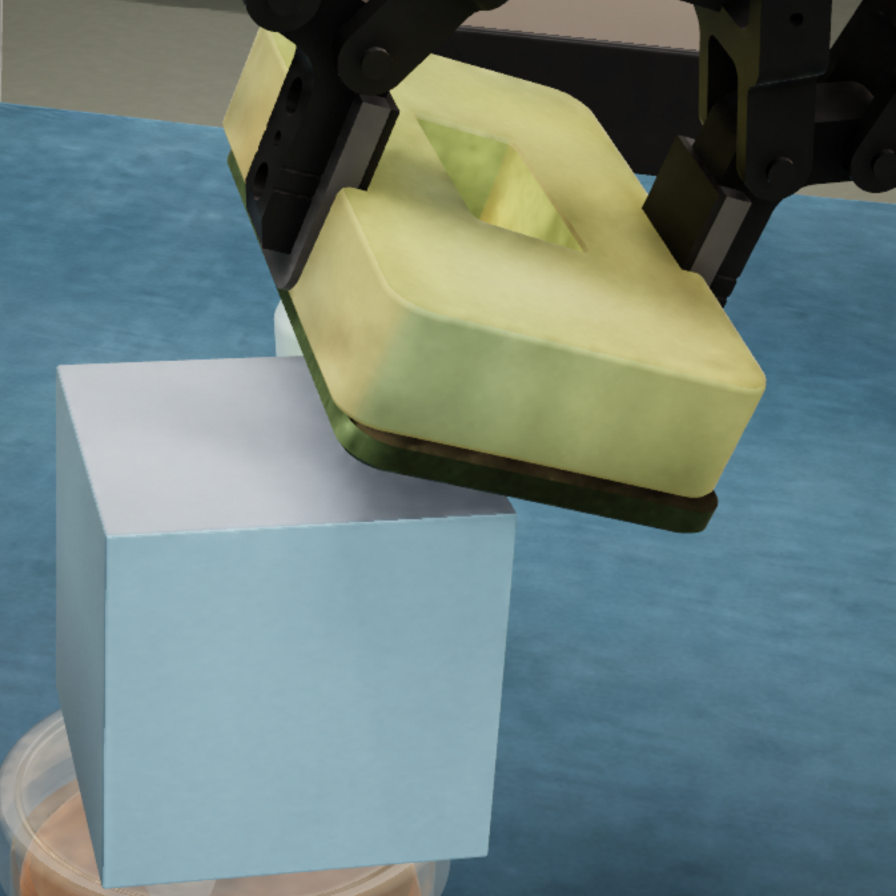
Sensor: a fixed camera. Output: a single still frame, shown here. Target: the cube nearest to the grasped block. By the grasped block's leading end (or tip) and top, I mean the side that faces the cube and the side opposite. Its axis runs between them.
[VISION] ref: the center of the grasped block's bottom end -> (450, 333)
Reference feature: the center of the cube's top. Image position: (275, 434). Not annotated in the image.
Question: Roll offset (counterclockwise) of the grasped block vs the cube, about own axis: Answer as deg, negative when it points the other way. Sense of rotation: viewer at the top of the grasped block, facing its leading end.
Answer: +2

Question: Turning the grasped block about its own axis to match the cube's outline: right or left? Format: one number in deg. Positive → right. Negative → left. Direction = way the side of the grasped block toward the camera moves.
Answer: -2

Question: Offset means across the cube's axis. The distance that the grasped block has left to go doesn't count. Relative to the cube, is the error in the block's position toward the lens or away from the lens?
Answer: Away from the lens

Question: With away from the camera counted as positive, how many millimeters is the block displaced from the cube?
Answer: 8.6 mm

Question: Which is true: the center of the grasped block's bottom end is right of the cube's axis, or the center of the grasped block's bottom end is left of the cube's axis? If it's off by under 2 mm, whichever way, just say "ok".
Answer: right

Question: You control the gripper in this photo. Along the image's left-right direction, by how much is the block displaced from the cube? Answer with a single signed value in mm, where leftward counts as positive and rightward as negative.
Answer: -29.8 mm

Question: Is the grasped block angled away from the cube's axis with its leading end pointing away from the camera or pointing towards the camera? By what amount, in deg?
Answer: 4° away

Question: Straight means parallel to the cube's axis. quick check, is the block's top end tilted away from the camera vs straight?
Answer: no

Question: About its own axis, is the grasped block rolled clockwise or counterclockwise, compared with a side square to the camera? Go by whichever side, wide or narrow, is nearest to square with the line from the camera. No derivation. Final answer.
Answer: counterclockwise

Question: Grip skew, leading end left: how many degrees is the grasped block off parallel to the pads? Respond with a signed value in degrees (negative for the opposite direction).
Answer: 0

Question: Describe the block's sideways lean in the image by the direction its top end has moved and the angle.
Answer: Right, 18°

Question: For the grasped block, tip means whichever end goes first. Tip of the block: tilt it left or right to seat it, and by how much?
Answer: Right by 18°
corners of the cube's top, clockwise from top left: (53, 363), (420, 348), (521, 513), (104, 536)
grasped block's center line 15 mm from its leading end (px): (482, 261)
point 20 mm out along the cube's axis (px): (280, 330)
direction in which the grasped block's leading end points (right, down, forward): [-0.36, 0.81, 0.47]
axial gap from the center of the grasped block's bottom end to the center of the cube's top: 17.6 mm
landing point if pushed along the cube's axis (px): (443, 424)
